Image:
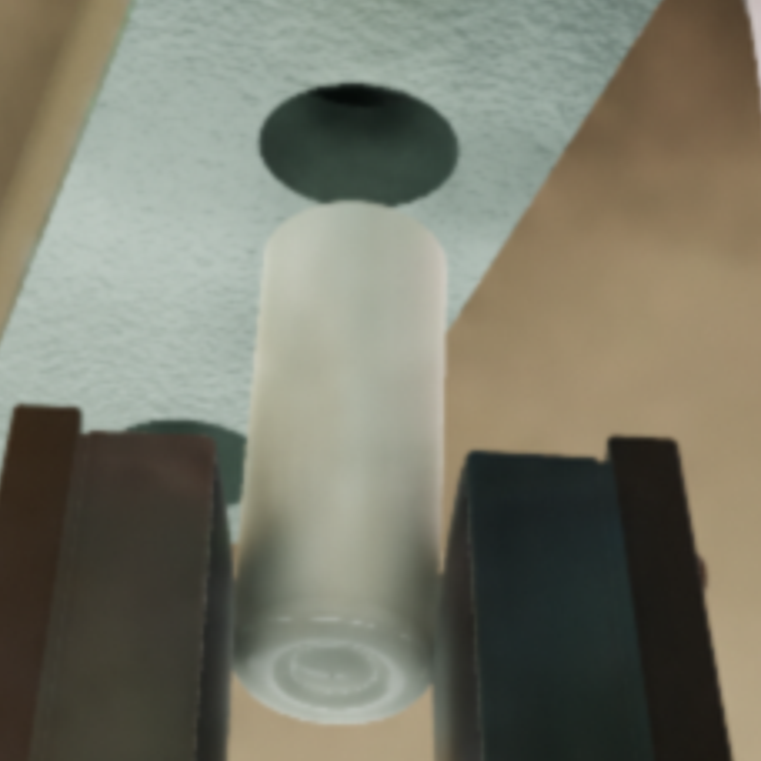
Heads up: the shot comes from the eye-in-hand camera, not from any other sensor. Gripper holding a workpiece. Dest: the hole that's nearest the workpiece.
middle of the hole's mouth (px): [358, 148]
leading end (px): [355, 260]
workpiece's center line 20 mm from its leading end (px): [344, 457]
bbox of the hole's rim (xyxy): [258, 83, 458, 209]
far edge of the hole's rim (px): [354, 209]
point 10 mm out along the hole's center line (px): [352, 240]
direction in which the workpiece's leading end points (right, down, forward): [0.07, -0.65, 0.75]
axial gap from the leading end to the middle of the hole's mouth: 0.0133 m

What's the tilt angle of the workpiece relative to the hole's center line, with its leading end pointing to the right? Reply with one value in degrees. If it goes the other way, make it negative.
-0.3

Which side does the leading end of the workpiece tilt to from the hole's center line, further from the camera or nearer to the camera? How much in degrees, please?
5.1° further

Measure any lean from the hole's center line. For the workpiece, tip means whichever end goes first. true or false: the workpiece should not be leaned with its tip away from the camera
true

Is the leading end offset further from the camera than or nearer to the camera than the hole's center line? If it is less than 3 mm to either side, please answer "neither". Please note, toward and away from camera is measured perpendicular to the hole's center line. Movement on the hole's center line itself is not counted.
neither

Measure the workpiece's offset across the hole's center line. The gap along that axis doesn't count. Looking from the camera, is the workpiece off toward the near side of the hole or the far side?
Near side
